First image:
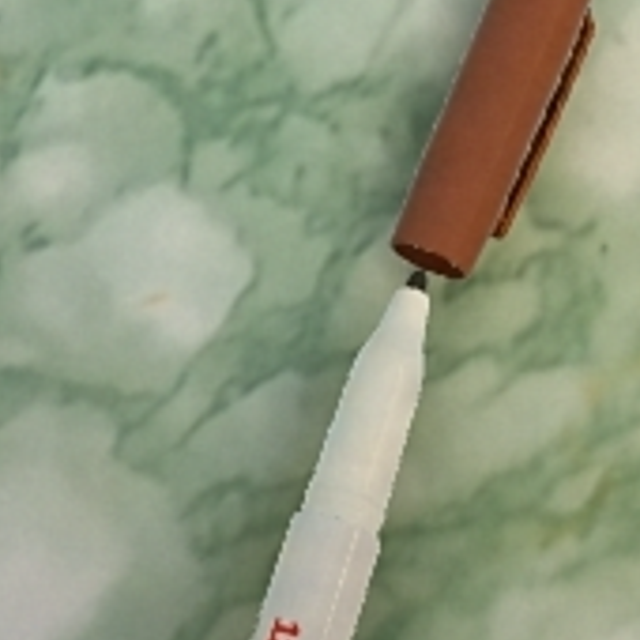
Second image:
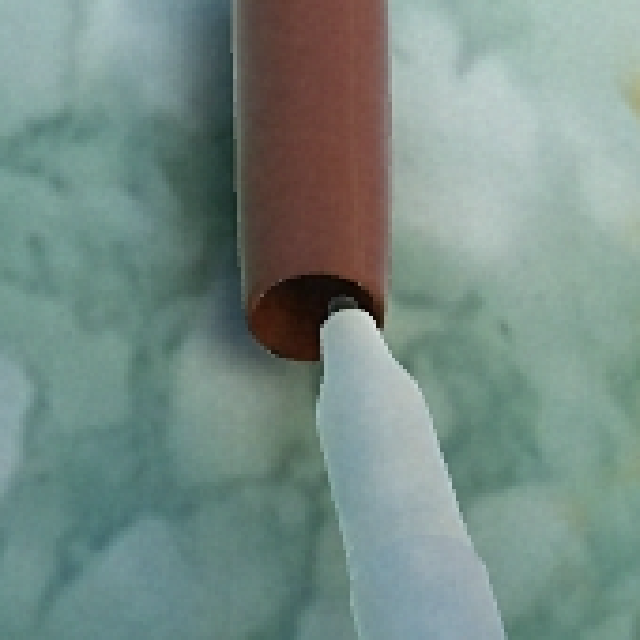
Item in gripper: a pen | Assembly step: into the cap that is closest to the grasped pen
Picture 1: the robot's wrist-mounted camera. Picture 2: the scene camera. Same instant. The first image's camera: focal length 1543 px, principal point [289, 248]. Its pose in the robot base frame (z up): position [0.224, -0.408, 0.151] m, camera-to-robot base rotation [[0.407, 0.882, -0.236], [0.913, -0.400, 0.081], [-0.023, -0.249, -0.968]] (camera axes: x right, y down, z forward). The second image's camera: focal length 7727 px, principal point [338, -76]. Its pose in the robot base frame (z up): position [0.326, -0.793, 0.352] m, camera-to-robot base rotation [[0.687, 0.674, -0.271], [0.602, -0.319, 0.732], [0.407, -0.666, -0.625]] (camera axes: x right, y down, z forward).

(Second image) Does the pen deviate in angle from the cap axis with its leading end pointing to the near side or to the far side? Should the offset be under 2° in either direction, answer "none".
far side
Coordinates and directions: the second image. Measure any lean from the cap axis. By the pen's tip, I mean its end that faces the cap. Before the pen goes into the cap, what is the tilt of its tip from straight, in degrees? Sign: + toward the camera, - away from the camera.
-7.7°
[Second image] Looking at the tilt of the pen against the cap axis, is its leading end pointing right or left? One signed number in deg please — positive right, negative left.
-9.1
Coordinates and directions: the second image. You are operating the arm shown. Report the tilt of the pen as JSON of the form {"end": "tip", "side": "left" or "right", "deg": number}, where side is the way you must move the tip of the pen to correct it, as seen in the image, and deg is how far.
{"end": "tip", "side": "right", "deg": 9.1}
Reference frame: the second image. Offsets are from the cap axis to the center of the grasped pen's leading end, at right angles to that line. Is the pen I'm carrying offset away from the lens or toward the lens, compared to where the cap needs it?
It's offset toward the lens.
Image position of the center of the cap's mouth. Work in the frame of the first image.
[428, 261]
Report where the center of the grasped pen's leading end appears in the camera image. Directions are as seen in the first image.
[421, 270]
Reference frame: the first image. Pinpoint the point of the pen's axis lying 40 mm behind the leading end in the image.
[316, 593]
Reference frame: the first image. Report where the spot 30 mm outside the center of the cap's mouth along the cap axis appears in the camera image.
[331, 490]
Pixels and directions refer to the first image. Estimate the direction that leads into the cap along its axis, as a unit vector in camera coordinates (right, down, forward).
[0.40, -0.89, 0.21]
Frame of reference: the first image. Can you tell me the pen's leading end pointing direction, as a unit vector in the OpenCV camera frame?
[0.32, -0.86, 0.39]
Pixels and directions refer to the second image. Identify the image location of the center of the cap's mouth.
[315, 317]
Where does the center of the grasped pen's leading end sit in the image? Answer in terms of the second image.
[340, 300]
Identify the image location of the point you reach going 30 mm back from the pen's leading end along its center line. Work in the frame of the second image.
[411, 562]
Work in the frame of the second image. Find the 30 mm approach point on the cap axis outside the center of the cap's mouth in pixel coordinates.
[320, 622]
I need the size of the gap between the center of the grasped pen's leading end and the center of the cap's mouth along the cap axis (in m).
0.003 m
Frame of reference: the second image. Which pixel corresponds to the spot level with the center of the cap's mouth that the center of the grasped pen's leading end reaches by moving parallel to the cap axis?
[339, 275]
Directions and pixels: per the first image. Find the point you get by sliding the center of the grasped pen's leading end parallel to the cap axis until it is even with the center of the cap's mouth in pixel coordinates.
[429, 251]
